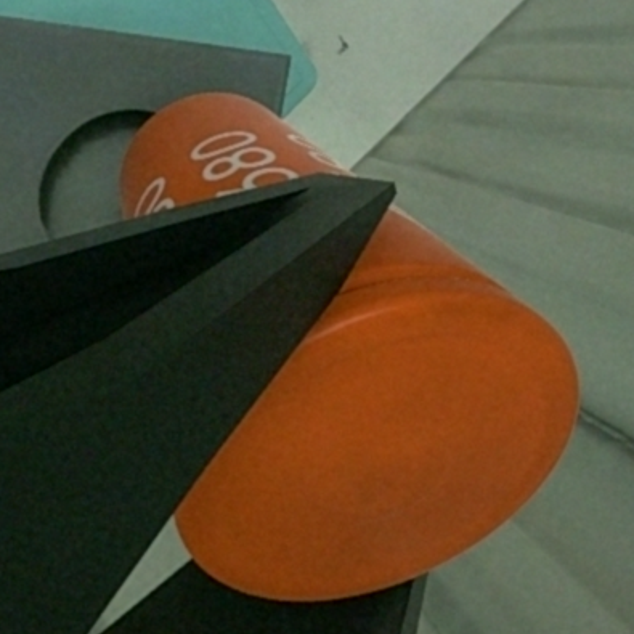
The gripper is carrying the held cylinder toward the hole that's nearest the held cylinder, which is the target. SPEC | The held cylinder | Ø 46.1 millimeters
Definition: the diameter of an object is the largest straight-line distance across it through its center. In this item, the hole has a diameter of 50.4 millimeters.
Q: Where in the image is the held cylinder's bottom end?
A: [209, 181]
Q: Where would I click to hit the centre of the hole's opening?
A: [131, 199]
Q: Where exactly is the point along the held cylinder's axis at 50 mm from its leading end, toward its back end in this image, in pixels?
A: [281, 302]
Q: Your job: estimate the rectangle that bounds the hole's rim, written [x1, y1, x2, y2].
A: [40, 111, 211, 280]
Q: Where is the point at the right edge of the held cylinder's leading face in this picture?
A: [294, 178]
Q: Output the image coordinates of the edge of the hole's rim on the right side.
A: [212, 189]
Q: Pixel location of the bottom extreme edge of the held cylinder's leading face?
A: [204, 258]
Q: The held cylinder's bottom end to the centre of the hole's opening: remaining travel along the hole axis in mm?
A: 18.2 mm
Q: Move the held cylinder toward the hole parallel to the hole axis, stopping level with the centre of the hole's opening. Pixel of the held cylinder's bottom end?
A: [182, 163]
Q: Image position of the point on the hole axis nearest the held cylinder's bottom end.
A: [151, 221]
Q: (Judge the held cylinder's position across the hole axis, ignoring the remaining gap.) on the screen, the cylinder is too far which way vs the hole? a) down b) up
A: b
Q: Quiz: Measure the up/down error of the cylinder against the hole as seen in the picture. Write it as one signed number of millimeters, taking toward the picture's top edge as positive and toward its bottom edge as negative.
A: +8.9 mm
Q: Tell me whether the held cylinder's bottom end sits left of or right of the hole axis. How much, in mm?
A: right, 15.5 mm
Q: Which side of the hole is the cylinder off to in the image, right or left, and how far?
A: Right, 15.5 mm
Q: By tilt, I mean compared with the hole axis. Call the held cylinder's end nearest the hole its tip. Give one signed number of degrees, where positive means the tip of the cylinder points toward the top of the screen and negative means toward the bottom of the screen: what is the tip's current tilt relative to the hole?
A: 7
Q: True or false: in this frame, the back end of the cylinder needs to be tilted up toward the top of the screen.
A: True
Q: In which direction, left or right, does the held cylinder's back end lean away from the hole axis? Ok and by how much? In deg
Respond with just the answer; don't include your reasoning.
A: left, 11 degrees
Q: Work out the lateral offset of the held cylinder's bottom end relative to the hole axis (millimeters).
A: 17.9 mm
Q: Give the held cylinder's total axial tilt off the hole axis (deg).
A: 13 degrees
